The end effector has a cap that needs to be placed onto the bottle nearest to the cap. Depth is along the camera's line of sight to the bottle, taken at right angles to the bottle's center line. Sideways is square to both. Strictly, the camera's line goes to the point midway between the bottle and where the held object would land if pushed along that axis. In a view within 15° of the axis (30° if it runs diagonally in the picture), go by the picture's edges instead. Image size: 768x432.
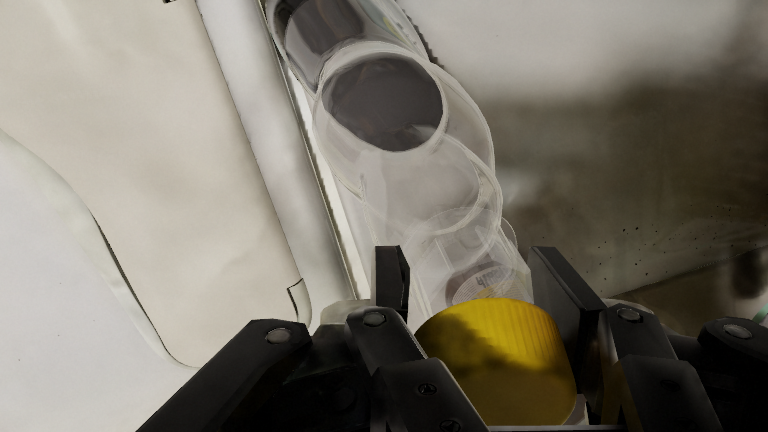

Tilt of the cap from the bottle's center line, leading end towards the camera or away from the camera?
towards
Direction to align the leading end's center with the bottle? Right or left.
right
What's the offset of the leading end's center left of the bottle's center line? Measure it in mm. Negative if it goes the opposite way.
4
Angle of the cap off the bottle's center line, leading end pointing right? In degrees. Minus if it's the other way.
11
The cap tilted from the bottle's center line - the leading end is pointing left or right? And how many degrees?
right, 11°
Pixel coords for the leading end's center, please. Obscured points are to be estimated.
(483, 348)
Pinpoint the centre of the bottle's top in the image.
(480, 303)
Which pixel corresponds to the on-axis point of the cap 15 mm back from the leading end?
(495, 405)
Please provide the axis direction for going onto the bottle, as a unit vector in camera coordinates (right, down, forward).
[-0.20, -0.53, 0.82]
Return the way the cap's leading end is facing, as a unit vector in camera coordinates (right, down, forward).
[-0.05, -0.64, 0.77]
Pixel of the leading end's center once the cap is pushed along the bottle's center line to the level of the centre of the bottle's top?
(464, 308)
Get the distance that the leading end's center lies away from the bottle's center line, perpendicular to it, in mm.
4 mm
